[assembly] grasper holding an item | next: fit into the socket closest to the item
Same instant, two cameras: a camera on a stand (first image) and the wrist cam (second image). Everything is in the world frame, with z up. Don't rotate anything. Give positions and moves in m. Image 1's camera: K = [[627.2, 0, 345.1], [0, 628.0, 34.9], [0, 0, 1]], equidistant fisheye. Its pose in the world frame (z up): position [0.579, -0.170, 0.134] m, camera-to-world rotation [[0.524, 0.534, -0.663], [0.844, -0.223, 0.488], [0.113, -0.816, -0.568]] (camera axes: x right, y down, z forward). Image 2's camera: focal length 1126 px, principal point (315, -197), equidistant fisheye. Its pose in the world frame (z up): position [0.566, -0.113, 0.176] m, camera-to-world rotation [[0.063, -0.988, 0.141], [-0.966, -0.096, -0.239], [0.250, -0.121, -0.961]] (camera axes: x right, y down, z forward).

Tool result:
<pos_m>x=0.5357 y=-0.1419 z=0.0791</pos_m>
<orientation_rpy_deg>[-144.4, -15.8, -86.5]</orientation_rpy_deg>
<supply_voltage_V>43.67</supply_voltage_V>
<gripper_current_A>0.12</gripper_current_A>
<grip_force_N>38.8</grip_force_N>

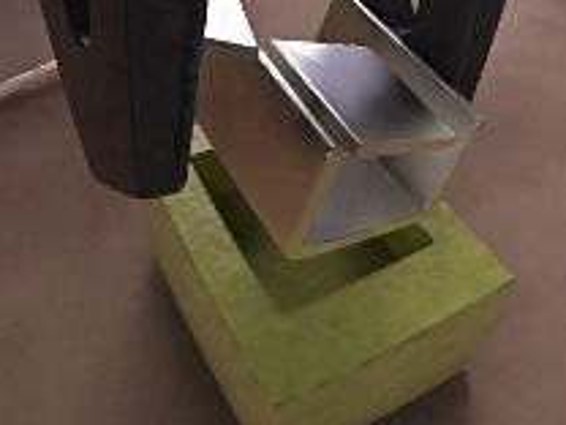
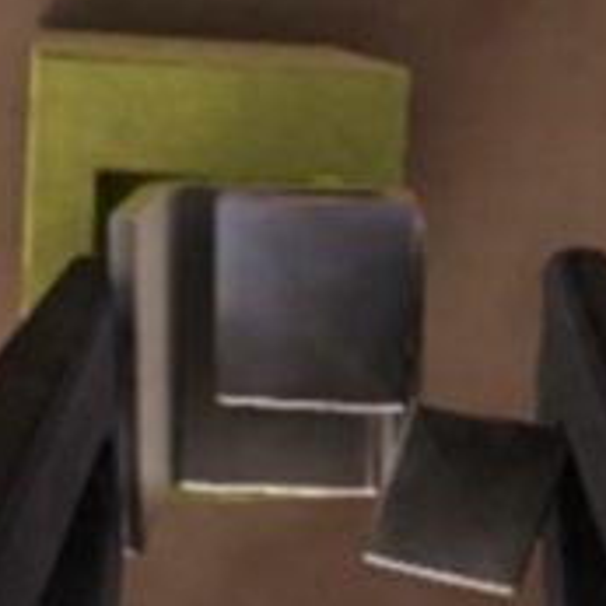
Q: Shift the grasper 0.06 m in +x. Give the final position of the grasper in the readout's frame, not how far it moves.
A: x=0.5957 y=-0.1419 z=0.0791
